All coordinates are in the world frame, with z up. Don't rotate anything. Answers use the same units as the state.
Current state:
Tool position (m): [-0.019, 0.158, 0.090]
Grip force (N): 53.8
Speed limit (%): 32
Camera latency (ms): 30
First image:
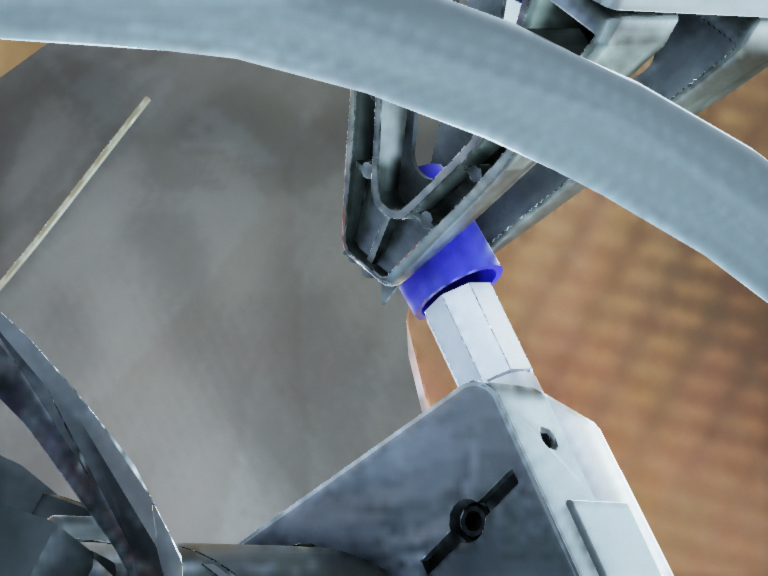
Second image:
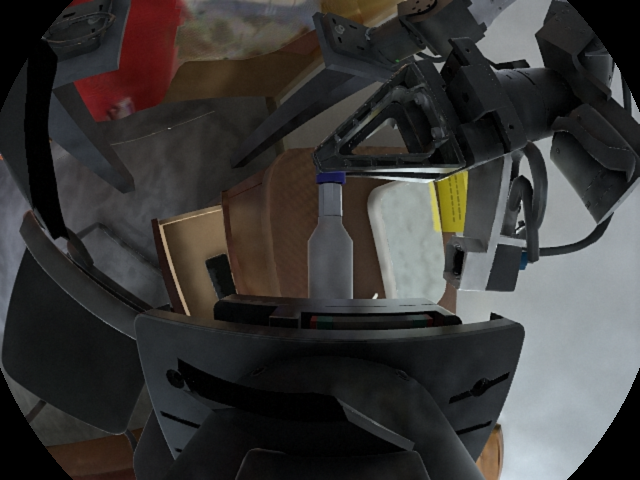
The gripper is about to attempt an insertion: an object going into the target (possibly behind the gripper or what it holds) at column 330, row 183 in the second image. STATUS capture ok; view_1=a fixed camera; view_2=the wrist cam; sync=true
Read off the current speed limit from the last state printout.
32%
